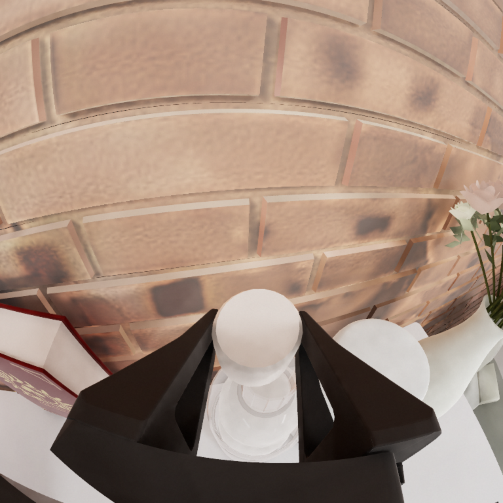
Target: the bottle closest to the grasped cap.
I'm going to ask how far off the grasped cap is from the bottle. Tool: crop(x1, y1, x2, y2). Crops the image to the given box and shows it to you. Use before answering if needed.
crop(160, 270, 330, 440)
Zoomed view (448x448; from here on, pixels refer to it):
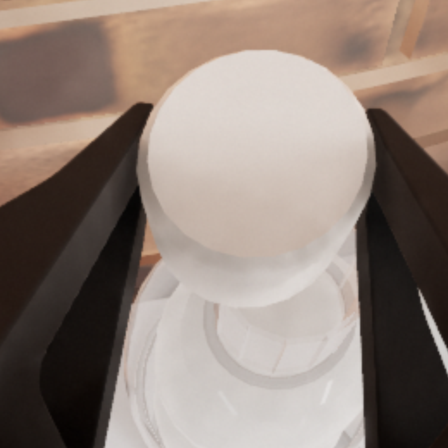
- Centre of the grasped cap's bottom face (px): (250, 209)
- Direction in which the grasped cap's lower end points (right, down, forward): [-0.03, 0.64, 0.77]
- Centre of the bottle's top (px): (294, 272)
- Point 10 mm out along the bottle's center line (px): (301, 253)
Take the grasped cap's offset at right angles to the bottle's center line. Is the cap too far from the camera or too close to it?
Too far from the camera, by 2.6 mm.
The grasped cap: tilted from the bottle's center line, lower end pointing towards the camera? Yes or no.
No
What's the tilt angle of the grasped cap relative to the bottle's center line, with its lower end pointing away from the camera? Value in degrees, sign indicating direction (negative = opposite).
10
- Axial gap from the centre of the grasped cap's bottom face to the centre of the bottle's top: 18.4 mm
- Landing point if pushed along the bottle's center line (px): (243, 249)
